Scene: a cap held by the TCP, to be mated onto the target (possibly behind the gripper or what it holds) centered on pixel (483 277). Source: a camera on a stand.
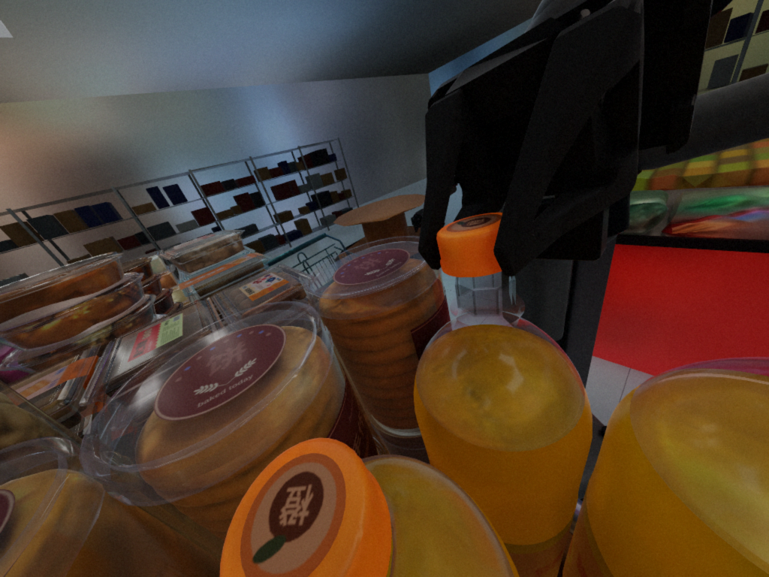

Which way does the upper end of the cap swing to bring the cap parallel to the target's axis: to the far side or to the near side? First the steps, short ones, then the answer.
Bottom at [478, 260]
10 mm back along its center line: [475, 238]
If it were straight, that would be at [477, 238]
The difference has a component of 0.5 px to the far side
At about 0.88 px/mm, that's 0.5 / 0.88 = 0.6 mm
Its upper end leans asin(0.6 / 10) = 3° that way, so its bottom points to the near side
Final answer: near side
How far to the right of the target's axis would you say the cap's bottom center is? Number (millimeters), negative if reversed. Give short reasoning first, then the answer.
Bottom at [478, 260], target at [483, 277]
Gap along the axis ≈ 9.3 mm
Pushed straight on, it lands at [480, 279]
Its miss has a component of 3.4 px left
Scale that way ≈ 2.42 px/mm
Offset = 3.4 / 2.42 = 1.4 mm
Final answer: -1.4
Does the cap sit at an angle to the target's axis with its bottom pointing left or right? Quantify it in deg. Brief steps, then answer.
Bottom at [478, 260]
10 mm back along its center line: [475, 238]
If it were straight, that would be at [477, 238]
The difference has a component of 1.9 px left
At about 2.64 px/mm, that's 1.9 / 2.64 = 0.7 mm
Its upper end leans asin(0.7 / 10) = 4° that way, so its bottom points right
Final answer: right, 4°
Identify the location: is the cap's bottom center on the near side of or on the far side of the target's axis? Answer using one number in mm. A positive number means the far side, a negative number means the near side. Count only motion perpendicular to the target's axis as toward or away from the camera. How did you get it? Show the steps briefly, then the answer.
Bottom at [478, 260], target at [483, 277]
Gap along the axis ≈ 9.3 mm
Pushed straight on, it lands at [480, 279]
Its miss has a component of 2.3 px to the near side
Scale that way ≈ 1.11 px/mm
Offset = 2.3 / 1.11 = 2.1 mm
Final answer: -2.1
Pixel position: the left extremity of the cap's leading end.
[441, 266]
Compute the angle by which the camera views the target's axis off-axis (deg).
61°
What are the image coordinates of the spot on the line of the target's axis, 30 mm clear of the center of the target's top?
[479, 209]
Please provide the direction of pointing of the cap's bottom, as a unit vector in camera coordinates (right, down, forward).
[0.29, 0.87, 0.39]
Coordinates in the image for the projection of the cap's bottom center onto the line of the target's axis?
[482, 258]
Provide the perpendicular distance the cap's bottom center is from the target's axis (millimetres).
2.5 mm
